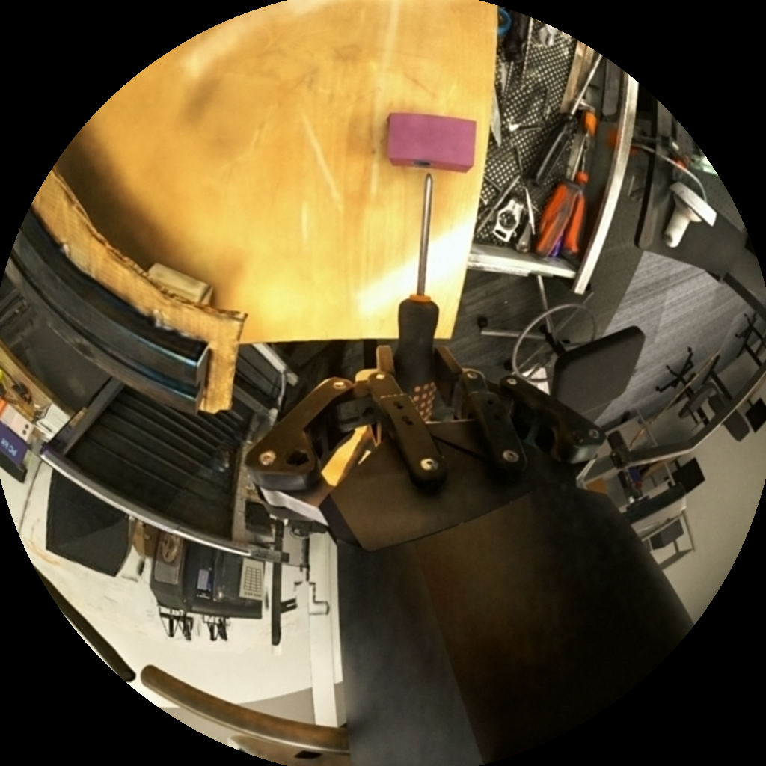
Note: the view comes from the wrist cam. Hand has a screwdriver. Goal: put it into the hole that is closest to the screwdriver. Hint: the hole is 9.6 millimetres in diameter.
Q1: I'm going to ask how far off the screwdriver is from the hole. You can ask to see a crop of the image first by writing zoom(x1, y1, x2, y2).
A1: zoom(380, 120, 480, 220)
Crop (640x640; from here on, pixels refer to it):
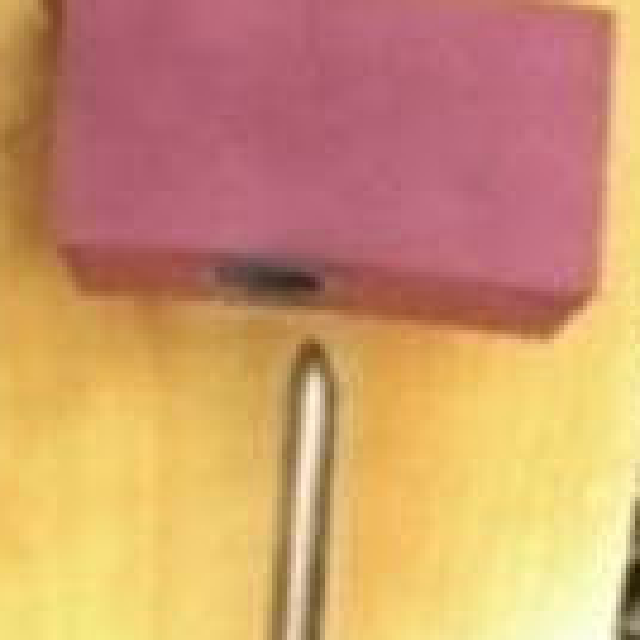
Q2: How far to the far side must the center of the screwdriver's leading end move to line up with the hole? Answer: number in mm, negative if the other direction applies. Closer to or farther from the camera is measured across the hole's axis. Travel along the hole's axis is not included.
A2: 3
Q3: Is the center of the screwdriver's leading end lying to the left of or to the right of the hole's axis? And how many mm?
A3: Right, 4 mm
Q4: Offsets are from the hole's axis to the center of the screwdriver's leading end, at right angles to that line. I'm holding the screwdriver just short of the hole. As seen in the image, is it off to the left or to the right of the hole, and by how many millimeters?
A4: To the right, 4 mm
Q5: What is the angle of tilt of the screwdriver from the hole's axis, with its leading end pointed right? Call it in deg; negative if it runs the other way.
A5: 0
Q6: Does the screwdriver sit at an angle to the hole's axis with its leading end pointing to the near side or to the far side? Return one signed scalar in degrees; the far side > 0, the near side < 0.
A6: 7
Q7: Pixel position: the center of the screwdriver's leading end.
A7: (312, 343)
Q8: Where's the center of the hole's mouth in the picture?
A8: (268, 280)
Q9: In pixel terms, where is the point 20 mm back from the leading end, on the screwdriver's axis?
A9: (299, 560)
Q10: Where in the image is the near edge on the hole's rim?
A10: (268, 269)
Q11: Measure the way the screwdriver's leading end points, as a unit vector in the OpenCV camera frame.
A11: [0.06, -0.88, -0.46]
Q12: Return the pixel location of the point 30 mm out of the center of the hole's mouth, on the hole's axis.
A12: (246, 601)
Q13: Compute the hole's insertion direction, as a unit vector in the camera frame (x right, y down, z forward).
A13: [0.05, -0.82, -0.56]
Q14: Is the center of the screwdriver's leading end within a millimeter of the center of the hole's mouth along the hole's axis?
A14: No
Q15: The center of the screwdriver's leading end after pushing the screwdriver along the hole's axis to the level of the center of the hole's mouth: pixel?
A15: (317, 277)
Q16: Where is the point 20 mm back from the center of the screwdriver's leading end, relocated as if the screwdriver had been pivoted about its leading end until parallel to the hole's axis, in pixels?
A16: (296, 563)
